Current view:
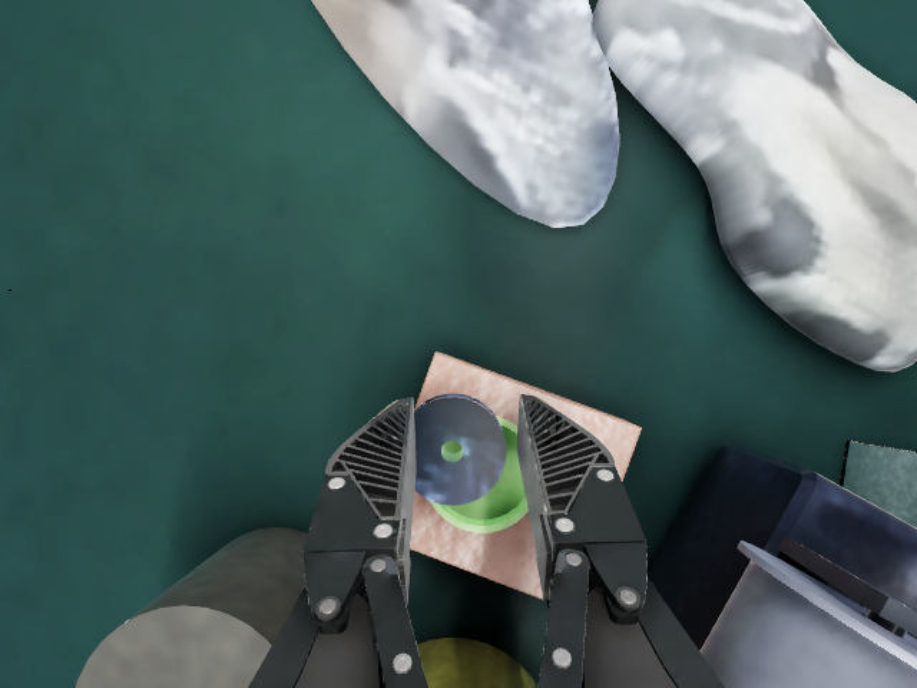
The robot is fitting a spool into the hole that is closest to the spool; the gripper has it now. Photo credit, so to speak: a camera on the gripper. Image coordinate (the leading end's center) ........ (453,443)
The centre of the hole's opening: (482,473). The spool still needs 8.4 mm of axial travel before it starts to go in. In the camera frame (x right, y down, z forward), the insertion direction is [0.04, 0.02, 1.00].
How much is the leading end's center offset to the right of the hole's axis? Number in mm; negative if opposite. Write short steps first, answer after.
Leading end at (453,443), hole at (482,473)
Gap along the axis ≈ 8.4 mm
Pushed straight in, it lands at (454,440)
Its miss has a component of 27.8 px to the left
Scale that way ≈ 2.42 px/mm
Offset = 27.8 / 2.42 = 11.5 mm
Final answer: -11.5
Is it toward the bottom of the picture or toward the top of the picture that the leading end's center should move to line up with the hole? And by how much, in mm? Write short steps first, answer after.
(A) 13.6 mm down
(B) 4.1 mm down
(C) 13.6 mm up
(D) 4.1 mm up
Leading end at (453,443), hole at (482,473)
Gap along the axis ≈ 8.4 mm
Pushed straight in, it lands at (454,440)
Its miss has a component of 33.1 px toward the top of the picture
Scale that way ≈ 2.43 px/mm
Offset = 33.1 / 2.43 = 13.6 mm
Final answer: A
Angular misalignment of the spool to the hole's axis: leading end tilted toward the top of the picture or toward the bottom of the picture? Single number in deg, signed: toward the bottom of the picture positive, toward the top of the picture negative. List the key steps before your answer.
Leading end at (453,443)
10 mm back along its center line: (452,449)
If it were straight, that would be at (452,448)
The difference has a component of 1.0 px toward the bottom of the picture
At about 2.64 px/mm, that's 1.0 / 2.64 = 0.4 mm
Its tail end leans asin(0.4 / 10) = 2° that way, so its leading end points toward the top of the picture
Final answer: -2
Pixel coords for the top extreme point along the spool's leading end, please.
(453,392)
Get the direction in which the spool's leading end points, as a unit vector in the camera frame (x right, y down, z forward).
[0.02, -0.02, 1.00]
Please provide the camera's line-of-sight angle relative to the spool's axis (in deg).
12 degrees
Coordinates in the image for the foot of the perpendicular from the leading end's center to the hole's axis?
(482,478)
